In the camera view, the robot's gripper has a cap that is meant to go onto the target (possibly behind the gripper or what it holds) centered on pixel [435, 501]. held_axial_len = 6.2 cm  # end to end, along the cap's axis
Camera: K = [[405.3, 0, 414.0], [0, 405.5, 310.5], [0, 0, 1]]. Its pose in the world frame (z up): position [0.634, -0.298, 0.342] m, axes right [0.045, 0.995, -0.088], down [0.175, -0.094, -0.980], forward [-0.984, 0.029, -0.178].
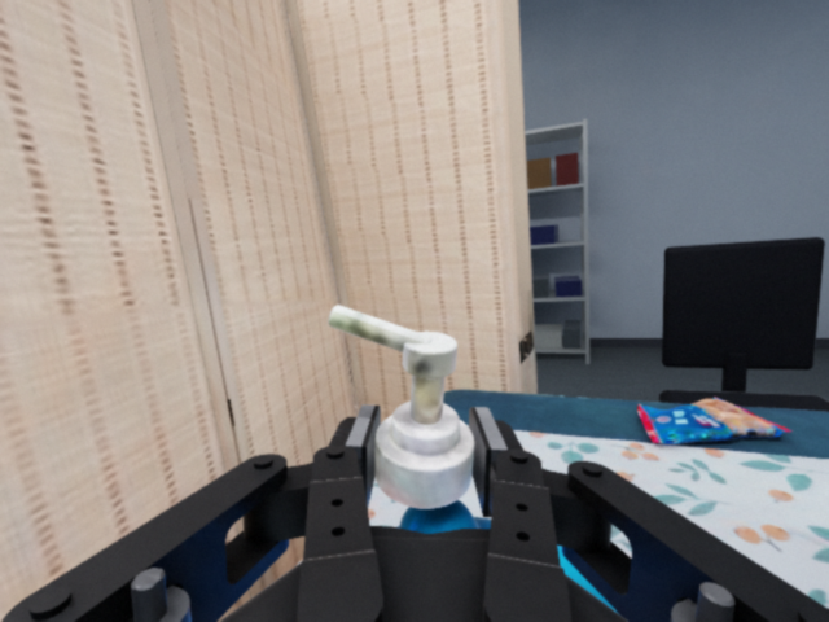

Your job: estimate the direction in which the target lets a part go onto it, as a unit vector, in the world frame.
[0.00, 0.00, -1.00]

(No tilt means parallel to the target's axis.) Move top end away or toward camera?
away

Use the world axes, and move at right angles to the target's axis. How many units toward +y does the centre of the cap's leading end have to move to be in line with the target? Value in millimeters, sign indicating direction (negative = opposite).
3.4

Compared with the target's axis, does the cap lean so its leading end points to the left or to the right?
left

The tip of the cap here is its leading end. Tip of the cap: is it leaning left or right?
Left.

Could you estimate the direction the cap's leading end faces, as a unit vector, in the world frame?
[-0.16, -0.12, -0.98]

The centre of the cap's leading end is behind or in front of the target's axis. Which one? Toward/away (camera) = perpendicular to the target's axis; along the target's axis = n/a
behind

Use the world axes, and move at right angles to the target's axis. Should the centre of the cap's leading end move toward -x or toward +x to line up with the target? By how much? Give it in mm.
+x, 5.9 mm
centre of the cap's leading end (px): (422, 472)
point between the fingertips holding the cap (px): (424, 436)
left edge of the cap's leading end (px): (374, 471)
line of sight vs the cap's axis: 49 degrees
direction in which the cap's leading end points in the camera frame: [-0.04, 0.94, 0.32]
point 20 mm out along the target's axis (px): (430, 451)
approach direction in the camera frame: [0.09, 0.98, 0.18]
